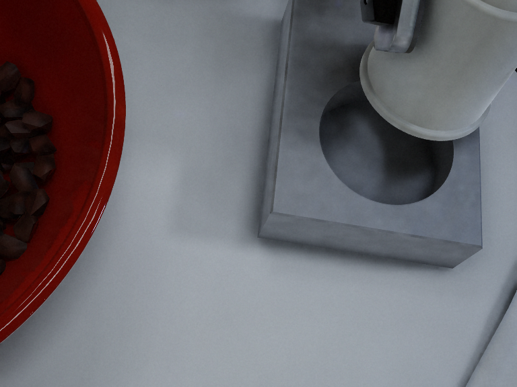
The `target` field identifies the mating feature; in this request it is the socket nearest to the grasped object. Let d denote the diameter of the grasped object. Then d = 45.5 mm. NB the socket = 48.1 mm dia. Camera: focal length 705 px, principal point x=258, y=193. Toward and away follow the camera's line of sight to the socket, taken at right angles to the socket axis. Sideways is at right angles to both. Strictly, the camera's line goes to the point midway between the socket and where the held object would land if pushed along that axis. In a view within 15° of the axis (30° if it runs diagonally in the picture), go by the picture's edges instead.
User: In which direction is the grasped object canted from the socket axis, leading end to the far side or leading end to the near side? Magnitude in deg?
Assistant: near side, 6.0°
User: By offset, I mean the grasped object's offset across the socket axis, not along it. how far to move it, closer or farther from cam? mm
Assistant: closer, 17.2 mm
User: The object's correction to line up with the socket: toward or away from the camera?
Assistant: Toward
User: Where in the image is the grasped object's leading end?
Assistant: x=424, y=84
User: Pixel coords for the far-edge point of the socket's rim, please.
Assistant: x=421, y=93
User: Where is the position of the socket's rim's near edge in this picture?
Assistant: x=350, y=188
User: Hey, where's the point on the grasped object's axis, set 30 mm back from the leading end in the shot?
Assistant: x=463, y=22
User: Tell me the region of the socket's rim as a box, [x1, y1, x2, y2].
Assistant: [319, 78, 453, 204]
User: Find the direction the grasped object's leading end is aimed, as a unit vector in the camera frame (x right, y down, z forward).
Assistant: [-0.19, 0.49, 0.85]
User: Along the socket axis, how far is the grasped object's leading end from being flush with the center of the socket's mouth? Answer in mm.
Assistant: 13.6 mm
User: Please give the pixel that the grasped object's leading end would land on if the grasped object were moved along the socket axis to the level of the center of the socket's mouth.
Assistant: x=409, y=104
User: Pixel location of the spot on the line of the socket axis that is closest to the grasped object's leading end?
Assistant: x=401, y=120
